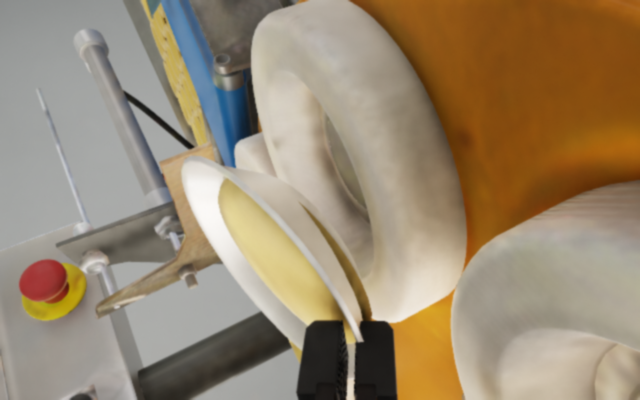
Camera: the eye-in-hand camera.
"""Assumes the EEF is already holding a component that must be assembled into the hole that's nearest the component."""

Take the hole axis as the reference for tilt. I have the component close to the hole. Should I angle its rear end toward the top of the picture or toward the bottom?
Top
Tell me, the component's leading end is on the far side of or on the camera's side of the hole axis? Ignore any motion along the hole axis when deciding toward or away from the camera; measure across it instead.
camera's side
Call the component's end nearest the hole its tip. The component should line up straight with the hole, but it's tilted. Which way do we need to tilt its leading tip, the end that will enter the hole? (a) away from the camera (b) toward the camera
b
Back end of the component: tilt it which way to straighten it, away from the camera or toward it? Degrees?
Away from the camera, 8.7°
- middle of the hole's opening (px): (316, 179)
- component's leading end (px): (303, 241)
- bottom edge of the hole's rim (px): (358, 279)
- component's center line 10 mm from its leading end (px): (277, 262)
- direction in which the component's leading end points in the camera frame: [0.71, -0.56, 0.41]
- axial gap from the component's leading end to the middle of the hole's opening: 15.1 mm
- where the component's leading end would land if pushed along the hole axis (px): (349, 221)
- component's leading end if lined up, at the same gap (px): (274, 196)
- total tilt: 16.8 degrees
